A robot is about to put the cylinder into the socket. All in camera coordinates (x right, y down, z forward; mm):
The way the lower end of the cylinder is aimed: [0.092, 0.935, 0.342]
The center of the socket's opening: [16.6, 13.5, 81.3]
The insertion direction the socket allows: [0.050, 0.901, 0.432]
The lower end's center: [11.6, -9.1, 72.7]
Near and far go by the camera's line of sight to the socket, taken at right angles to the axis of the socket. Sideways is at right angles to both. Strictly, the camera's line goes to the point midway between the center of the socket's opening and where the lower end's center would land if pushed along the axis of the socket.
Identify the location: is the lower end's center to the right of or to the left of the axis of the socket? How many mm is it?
4 mm left
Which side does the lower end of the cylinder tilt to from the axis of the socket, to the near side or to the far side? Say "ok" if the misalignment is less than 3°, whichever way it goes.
Near side
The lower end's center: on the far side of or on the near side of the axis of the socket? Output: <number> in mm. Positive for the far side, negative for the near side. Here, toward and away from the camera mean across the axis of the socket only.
1
